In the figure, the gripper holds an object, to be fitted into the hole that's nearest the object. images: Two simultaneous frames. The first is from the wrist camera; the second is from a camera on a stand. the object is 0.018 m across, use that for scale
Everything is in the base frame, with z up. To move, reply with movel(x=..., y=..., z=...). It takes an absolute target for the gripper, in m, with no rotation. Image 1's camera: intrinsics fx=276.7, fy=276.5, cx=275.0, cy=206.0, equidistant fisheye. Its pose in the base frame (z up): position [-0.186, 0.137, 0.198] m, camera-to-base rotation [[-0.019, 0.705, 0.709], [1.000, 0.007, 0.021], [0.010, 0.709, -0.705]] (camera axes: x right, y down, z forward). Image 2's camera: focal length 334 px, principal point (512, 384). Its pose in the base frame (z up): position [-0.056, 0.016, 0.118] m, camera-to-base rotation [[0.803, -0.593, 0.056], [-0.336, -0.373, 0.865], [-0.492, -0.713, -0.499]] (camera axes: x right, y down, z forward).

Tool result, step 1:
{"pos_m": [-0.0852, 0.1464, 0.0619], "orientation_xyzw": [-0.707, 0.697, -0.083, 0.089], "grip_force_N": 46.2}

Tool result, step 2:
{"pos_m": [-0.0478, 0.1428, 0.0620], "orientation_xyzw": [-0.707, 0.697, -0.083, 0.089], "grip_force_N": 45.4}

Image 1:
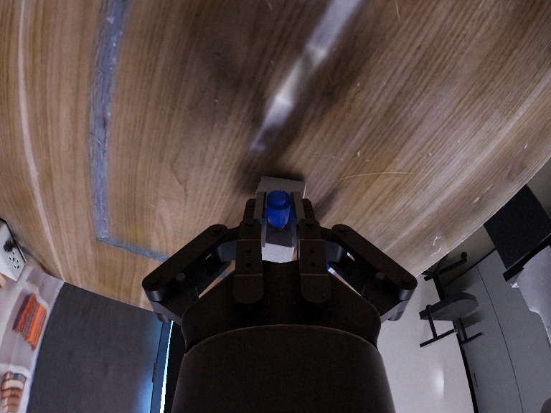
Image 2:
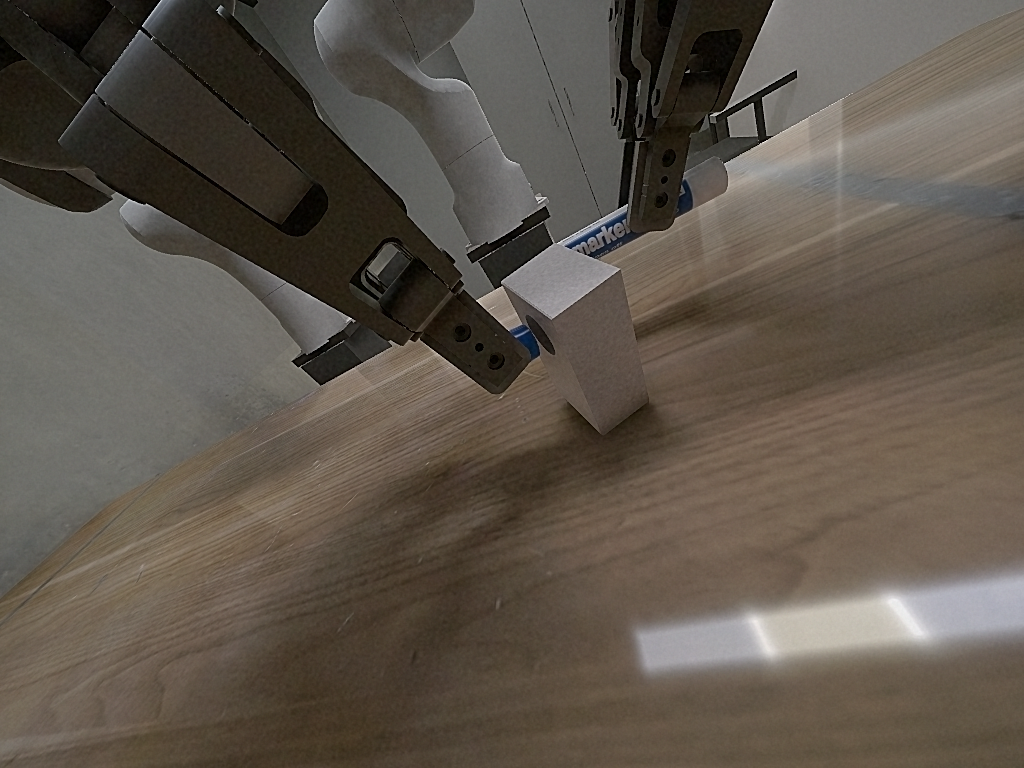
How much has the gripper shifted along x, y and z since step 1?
[0.0374, -0.0036, 0.0001]
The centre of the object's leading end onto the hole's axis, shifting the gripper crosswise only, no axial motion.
movel(x=-0.0478, y=0.1377, z=0.0639)
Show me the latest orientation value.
[-0.707, 0.697, -0.083, 0.089]
